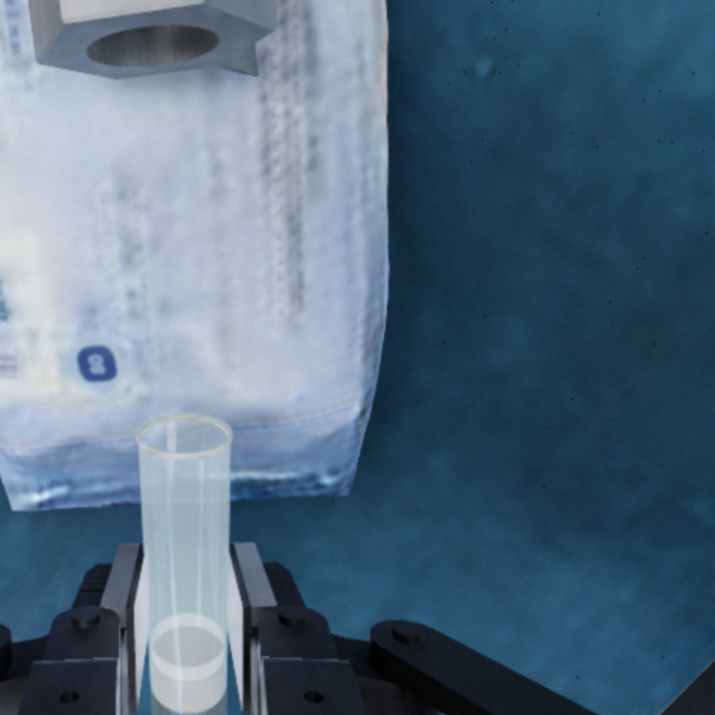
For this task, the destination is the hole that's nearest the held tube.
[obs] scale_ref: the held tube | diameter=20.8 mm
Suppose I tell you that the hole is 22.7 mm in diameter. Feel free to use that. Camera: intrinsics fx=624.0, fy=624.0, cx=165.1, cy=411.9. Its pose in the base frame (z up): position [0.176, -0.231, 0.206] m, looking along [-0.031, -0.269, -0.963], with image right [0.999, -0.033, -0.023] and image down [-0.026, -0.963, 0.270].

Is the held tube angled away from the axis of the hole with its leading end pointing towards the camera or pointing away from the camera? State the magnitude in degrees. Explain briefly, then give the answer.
Leading end at (184, 431)
50 mm back along its center line: (187, 614)
If it were straight, that would be at (200, 633)
The difference has a component of 17.1 px away from the camera
At about 2.47 px/mm, that's 17.1 / 2.47 = 6.9 mm
Its tail end leans asin(6.9 / 50) = 8° that way, so its leading end points towards the camera
Final answer: 8 degrees towards
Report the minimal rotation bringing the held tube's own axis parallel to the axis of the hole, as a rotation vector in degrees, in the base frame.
[-8, 0, 3]
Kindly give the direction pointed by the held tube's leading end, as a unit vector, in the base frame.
[0.01, 0.99, 0.14]
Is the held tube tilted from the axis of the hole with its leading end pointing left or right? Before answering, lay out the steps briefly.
Leading end at (184, 431)
50 mm back along its center line: (187, 614)
If it were straight, that would be at (200, 633)
The difference has a component of 11.9 px left
At about 4.14 px/mm, that's 11.9 / 4.14 = 2.9 mm
Its tail end leans asin(2.9 / 50) = 3° that way, so its leading end points right
Final answer: right
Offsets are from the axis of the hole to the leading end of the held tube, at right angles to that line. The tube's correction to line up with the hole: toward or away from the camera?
Toward
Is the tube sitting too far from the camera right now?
Yes
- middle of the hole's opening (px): (152, 48)
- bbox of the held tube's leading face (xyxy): [135, 412, 232, 454]
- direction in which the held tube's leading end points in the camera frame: [-0.03, -0.92, -0.40]
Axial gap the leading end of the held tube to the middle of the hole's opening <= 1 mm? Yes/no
no
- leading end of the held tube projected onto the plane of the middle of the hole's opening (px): (154, 62)
